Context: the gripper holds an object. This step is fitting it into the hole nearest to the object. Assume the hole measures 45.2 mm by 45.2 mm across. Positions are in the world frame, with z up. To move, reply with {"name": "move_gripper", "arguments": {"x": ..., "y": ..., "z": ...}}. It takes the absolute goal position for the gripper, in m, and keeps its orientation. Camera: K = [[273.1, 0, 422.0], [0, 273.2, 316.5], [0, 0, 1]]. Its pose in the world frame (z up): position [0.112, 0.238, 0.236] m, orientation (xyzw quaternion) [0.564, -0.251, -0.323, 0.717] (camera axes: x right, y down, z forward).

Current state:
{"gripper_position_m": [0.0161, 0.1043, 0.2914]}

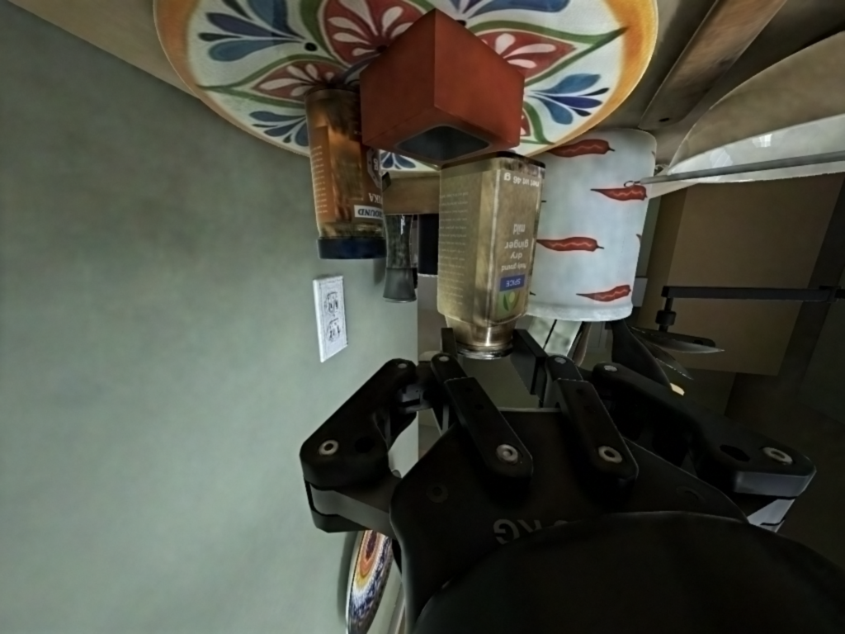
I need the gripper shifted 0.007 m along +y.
{"name": "move_gripper", "arguments": {"x": 0.0161, "y": 0.1113, "z": 0.2914}}
